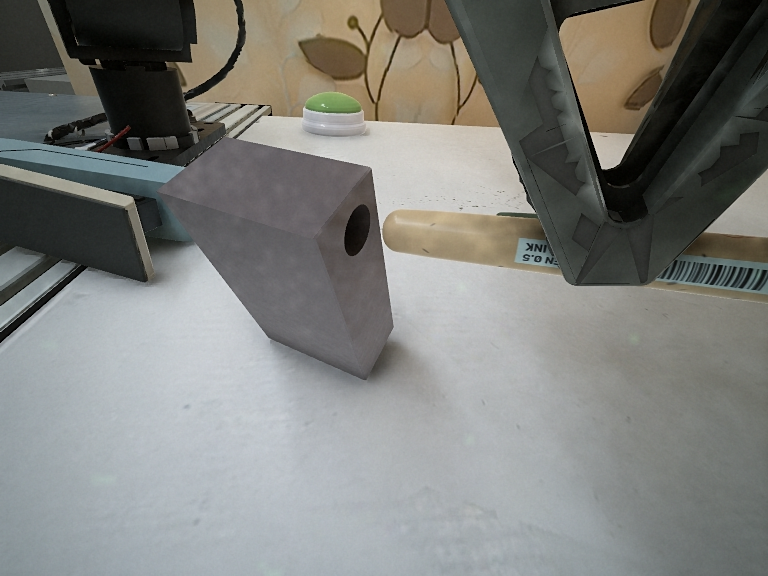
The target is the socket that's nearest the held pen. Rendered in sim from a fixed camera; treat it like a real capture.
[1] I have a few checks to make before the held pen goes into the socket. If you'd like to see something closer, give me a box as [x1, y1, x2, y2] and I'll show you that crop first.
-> [280, 80, 550, 350]
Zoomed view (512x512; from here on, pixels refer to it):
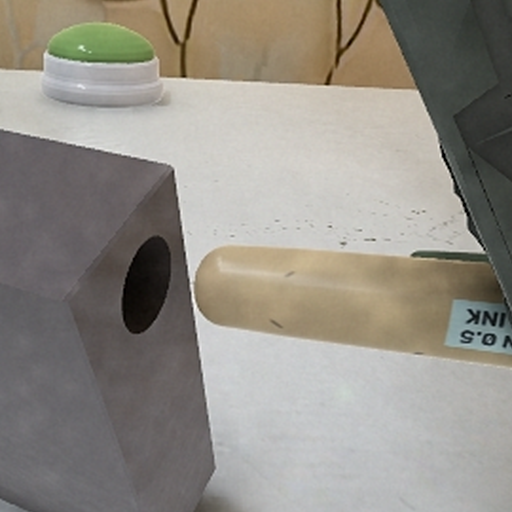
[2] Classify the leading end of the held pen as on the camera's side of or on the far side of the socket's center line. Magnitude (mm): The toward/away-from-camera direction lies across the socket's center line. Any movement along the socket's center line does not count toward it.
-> 5 mm to the far side
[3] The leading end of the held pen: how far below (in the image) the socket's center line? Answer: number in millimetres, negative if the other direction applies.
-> -2
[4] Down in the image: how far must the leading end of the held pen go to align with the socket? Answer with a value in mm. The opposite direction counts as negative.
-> +2
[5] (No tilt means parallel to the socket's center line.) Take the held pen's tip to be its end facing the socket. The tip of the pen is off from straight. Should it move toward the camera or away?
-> away
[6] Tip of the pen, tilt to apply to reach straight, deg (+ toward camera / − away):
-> -6°
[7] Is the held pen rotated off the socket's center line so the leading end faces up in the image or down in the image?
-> Down
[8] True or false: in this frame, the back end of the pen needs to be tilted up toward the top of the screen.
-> False
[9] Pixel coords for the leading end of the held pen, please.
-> (197, 282)
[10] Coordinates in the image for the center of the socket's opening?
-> (147, 285)
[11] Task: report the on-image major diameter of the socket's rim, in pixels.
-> 101
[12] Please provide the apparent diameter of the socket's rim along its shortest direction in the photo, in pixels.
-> 44
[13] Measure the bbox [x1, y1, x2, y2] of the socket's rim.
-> [122, 235, 171, 334]
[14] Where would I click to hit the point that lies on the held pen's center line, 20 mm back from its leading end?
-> (354, 300)
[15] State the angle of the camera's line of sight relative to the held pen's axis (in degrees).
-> 74
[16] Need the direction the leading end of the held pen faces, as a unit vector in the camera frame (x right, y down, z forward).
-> [-0.96, -0.15, 0.25]
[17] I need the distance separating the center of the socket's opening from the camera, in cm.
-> 8.2 cm
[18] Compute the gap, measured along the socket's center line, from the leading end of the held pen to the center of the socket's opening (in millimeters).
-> 4
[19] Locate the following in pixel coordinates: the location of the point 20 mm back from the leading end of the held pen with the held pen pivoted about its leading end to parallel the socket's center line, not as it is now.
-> (347, 323)
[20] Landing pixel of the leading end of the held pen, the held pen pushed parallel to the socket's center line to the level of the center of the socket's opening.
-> (167, 275)
